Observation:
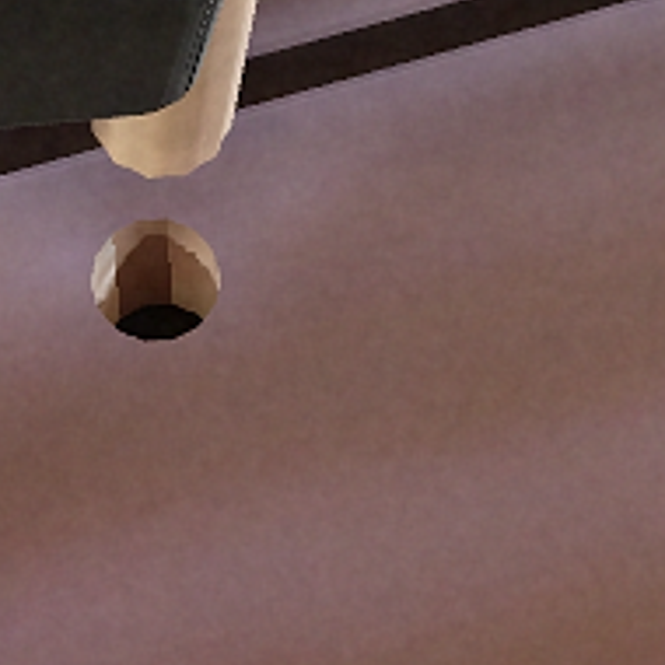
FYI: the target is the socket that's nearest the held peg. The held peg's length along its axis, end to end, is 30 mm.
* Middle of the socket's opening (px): [155, 280]
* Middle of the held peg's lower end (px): [159, 116]
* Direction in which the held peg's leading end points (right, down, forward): [-0.08, 0.23, 0.97]
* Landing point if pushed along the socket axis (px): [169, 278]
